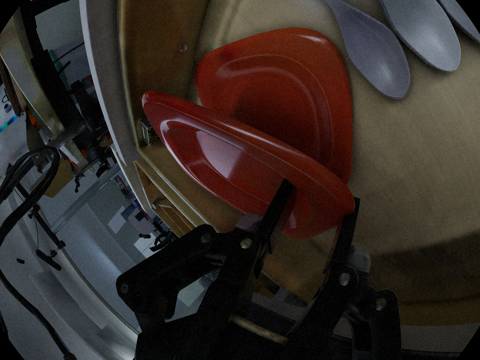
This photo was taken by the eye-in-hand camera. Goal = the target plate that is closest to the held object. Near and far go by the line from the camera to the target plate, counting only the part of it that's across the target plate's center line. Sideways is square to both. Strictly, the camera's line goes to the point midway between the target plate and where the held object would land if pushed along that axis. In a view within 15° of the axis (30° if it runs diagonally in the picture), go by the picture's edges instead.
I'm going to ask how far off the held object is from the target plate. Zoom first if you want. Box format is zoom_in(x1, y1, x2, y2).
zoom_in(170, 10, 420, 260)
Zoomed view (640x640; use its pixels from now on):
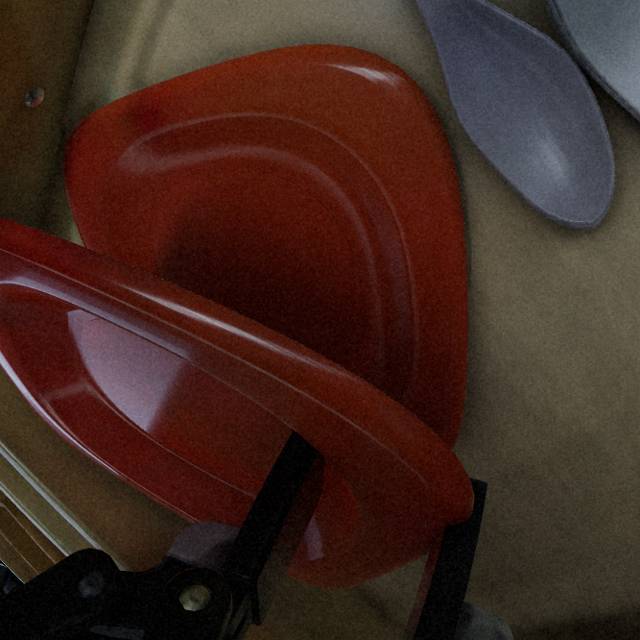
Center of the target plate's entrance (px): (239, 295)
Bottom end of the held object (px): (188, 413)
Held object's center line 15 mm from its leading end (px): (161, 452)
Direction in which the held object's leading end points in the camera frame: [0.54, -0.79, 0.31]
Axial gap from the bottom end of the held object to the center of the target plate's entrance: 4.74 cm
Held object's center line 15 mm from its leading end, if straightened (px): (157, 444)
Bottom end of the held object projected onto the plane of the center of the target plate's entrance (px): (266, 334)

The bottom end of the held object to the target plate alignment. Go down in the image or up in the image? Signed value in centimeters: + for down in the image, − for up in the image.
-1.69

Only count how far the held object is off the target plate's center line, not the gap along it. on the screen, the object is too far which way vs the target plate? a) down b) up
a

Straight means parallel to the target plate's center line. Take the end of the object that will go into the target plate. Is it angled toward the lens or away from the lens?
Toward the lens

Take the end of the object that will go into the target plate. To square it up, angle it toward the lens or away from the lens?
Away from the lens
